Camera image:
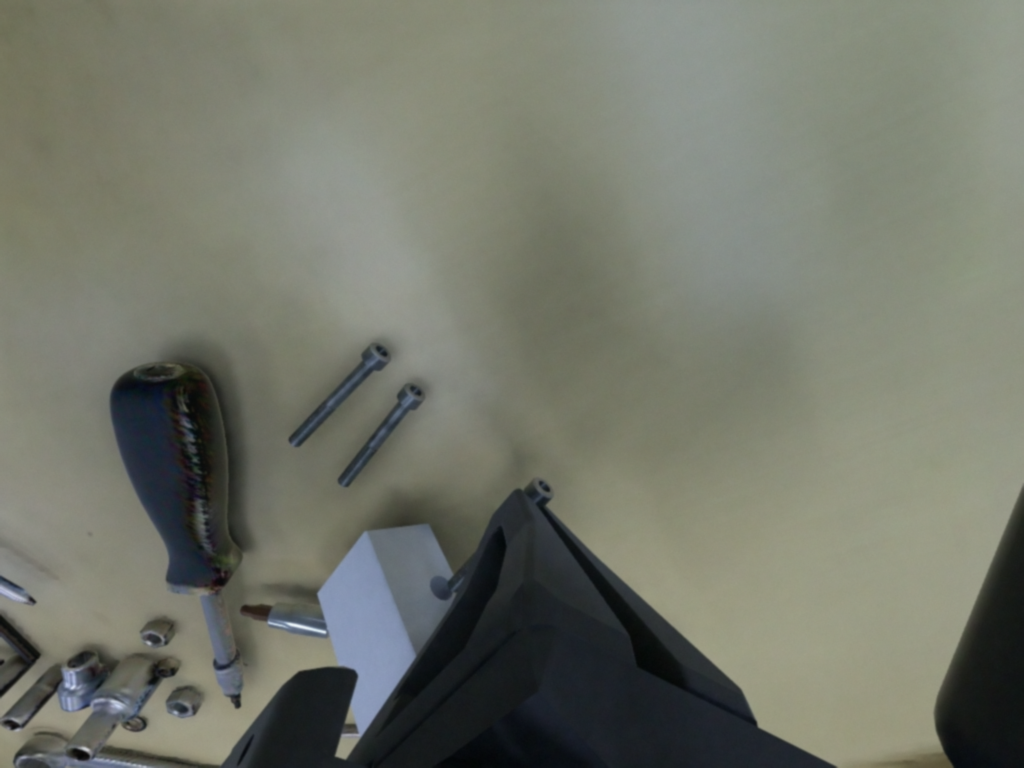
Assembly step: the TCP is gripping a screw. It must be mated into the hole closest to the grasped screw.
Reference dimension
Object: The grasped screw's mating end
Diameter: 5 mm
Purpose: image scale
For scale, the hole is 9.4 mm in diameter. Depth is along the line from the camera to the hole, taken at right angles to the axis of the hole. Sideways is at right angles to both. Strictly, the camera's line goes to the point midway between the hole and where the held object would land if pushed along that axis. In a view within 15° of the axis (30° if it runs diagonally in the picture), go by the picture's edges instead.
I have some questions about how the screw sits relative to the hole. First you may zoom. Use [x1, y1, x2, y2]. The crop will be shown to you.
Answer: [390, 560, 490, 660]
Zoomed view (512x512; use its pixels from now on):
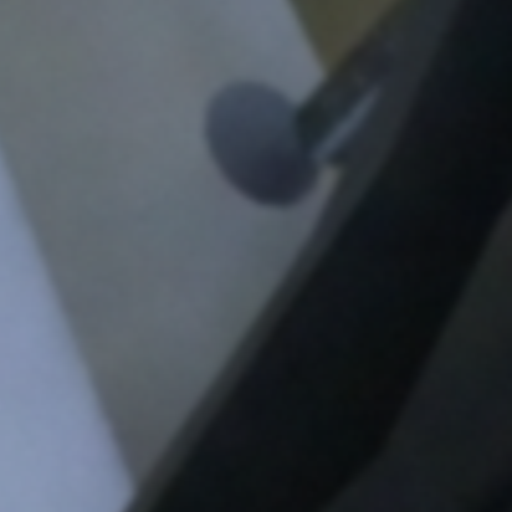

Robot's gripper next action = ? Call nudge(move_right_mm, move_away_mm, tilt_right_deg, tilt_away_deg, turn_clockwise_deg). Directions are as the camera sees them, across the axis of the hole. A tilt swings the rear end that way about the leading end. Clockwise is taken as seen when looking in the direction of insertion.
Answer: nudge(-2.6, 1.9, 1, -1, 0)
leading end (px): [321, 137]
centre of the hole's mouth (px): [263, 142]
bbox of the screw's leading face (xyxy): [290, 103, 353, 171]
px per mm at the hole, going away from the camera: 10.9
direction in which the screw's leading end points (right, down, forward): [-0.59, 0.74, 0.33]
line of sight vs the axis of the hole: 46 degrees
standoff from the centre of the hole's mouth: 5.9 mm
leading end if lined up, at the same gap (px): [309, 92]
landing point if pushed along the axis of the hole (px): [275, 187]
